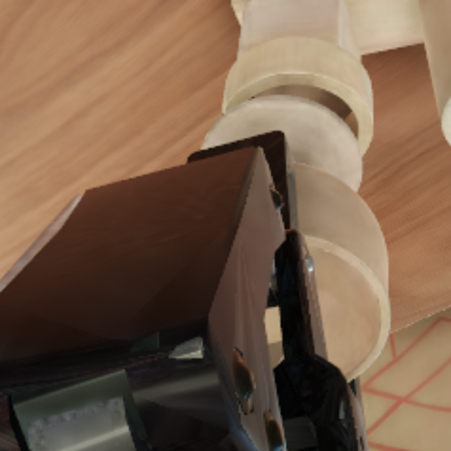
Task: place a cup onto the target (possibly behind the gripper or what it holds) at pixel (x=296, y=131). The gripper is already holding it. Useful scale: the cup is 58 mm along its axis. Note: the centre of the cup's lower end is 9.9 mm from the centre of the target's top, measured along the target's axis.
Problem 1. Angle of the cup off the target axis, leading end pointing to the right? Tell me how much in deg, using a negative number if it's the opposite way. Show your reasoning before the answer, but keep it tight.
Leading end at x=280, y=163
50 mm back along its center line: x=276, y=297
If it were straight, that would be at x=270, y=331
The difference has a component of 4.2 px to the right
At about 4.71 px/mm, that's 4.2 / 4.71 = 0.9 mm
Its rear end leans asin(0.9 / 50) = 1° that way, so its leading end points to the left
Answer: -1
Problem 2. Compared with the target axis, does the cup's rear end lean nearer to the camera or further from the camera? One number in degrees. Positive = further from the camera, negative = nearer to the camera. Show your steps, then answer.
Leading end at x=280, y=163
50 mm back along its center line: x=276, y=297
If it were straight, that would be at x=270, y=331
The difference has a component of 29.2 px nearer to the camera
At about 2.62 px/mm, that's 29.2 / 2.62 = 11.1 mm
Its rear end leans asin(11.1 / 50) = 13° that way, so its leading end points further from the camera
Answer: -13
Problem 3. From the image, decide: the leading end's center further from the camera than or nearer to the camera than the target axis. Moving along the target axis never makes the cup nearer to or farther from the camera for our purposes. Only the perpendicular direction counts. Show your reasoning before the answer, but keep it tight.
Leading end at x=280, y=163, target at x=296, y=131
Gap along the axis ≈ 9.9 mm
Pushed straight on, it lands at x=282, y=135
Its miss has a component of 5.5 px further from the camera
Scale that way ≈ 2.67 px/mm
Offset = 5.5 / 2.67 = 2.1 mm
Answer: Further
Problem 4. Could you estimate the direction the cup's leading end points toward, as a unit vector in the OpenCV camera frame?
[0.00, -0.54, 0.84]
